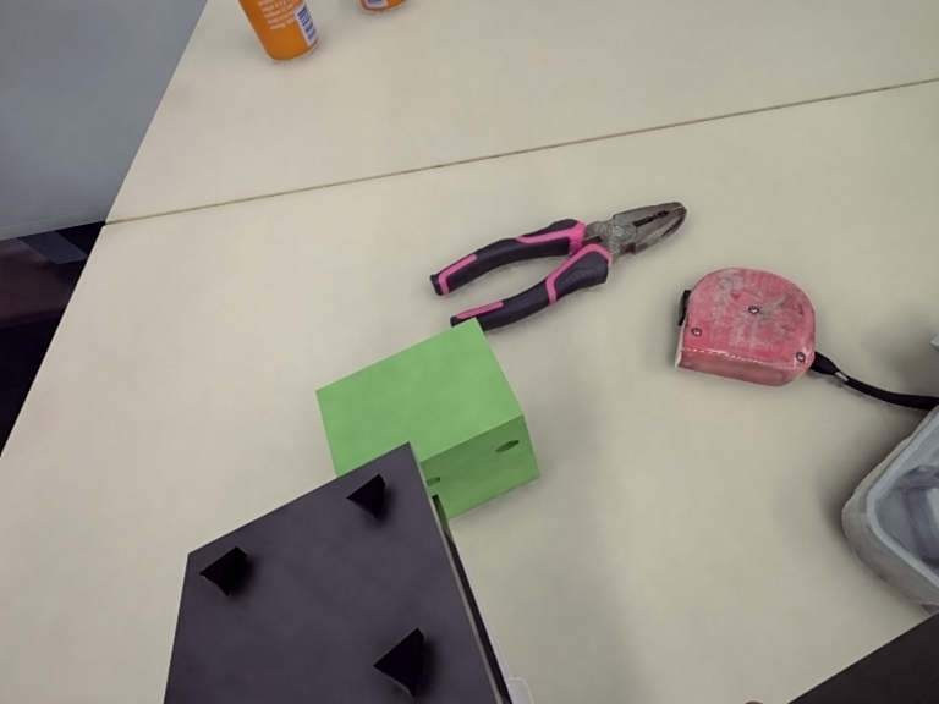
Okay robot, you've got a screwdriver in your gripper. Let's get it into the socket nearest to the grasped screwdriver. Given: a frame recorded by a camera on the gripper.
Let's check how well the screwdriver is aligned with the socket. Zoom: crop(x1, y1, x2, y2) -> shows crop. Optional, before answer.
crop(350, 420, 480, 550)
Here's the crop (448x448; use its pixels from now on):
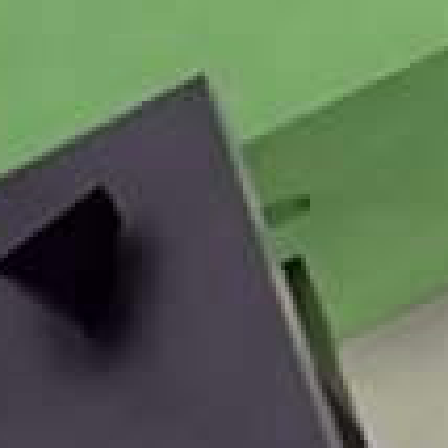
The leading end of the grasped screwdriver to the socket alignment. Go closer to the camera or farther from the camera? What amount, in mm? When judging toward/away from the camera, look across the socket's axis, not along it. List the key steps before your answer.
Leading end at [286, 261], socket at [272, 216]
Gap along the axis ≈ 4.8 mm
Pushed straight in, it lands at [271, 217]
Its miss has a component of 0.1 px farther from the camera
Scale that way ≈ 2.93 px/mm
Offset = 0.1 / 2.93 = 0.0 mm
So: 0.0 mm
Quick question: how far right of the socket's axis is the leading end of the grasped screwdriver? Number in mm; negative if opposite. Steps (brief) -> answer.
Leading end at [286, 261], socket at [272, 216]
Gap along the axis ≈ 4.8 mm
Pushed straight in, it lands at [271, 217]
Its miss has a component of 1.4 px left
Scale that way ≈ 9.97 px/mm
Offset = 1.4 / 9.97 = 0.1 mm
So: -0.1
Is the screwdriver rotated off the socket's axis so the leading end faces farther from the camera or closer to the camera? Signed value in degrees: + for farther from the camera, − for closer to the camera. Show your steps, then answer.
If it were straight, the screwdriver would be seen about 75° from end-on
It's seen about 53° from end-on
Its rear end leans 75 - 53 = 22° closer to the camera, so its leading end points farther from the camera
So: 22
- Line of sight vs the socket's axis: 73°
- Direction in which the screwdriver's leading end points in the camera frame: [-0.34, -0.53, 0.78]
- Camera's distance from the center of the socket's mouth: 16.5 cm
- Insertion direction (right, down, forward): [-0.37, -0.78, 0.50]
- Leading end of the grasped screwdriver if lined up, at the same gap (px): [287, 260]
